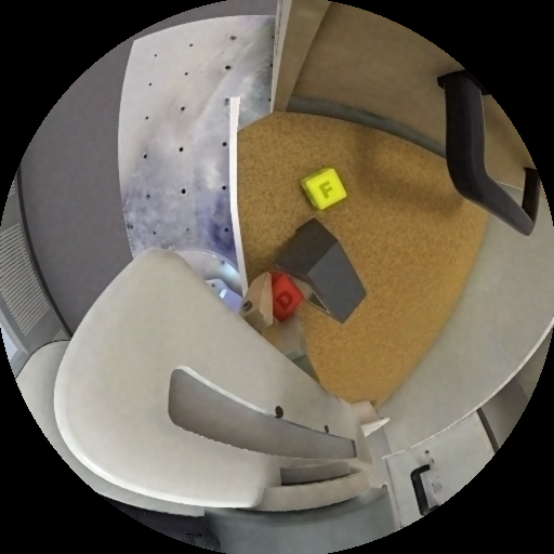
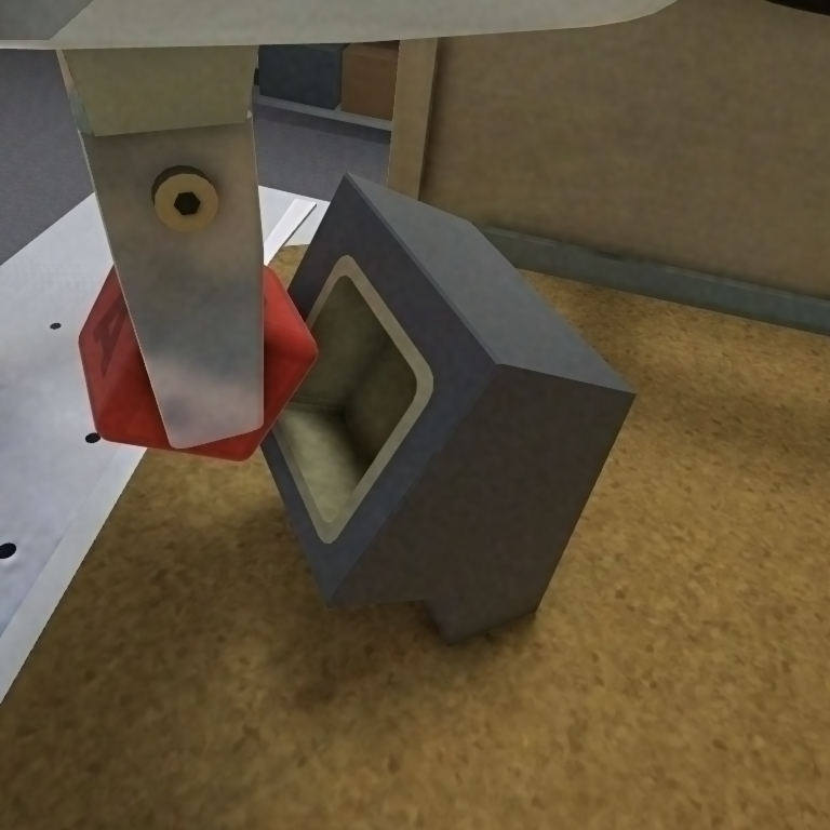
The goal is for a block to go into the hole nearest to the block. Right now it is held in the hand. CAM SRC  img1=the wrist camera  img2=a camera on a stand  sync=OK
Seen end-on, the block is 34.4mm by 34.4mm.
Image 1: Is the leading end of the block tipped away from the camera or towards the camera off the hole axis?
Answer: Away
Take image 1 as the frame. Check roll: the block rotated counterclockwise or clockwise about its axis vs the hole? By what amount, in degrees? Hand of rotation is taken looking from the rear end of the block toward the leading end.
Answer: Counterclockwise, 1 deg
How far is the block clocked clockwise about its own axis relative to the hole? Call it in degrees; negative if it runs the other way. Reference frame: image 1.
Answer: -1
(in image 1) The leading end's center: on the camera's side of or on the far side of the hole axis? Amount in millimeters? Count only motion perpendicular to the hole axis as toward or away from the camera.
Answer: Camera's side, 3 mm
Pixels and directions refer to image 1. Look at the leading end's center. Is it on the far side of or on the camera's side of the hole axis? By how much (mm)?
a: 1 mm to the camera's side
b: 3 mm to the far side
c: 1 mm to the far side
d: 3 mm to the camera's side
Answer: d
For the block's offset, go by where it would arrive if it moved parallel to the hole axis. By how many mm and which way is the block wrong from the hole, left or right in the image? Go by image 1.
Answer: 21 mm left
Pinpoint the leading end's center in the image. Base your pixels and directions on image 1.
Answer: (287, 282)
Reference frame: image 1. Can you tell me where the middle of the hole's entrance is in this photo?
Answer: (307, 293)
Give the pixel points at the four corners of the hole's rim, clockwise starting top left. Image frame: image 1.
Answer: (286, 275), (307, 285), (328, 312), (306, 299)
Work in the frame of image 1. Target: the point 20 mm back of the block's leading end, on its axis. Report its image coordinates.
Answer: (273, 297)
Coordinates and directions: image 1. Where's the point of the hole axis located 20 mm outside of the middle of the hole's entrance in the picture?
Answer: (293, 308)
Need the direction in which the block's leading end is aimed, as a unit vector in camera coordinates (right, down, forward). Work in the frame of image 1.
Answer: [0.66, -0.71, 0.25]
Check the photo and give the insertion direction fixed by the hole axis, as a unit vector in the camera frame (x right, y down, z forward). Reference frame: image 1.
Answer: [0.70, -0.70, 0.15]
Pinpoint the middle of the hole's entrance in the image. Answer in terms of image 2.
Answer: (335, 396)
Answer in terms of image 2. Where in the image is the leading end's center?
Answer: (264, 365)
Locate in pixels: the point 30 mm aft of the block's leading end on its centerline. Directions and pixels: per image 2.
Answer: (135, 329)
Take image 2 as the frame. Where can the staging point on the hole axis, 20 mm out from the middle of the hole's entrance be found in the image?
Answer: (249, 383)
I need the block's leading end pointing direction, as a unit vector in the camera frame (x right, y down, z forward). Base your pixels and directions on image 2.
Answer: [0.71, 0.19, 0.68]
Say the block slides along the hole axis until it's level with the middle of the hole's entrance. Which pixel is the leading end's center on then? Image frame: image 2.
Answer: (289, 369)
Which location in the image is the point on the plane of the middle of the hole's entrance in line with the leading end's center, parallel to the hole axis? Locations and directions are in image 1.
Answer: (291, 277)
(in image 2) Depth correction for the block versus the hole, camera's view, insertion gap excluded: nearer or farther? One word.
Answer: nearer
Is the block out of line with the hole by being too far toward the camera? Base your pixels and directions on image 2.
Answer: No
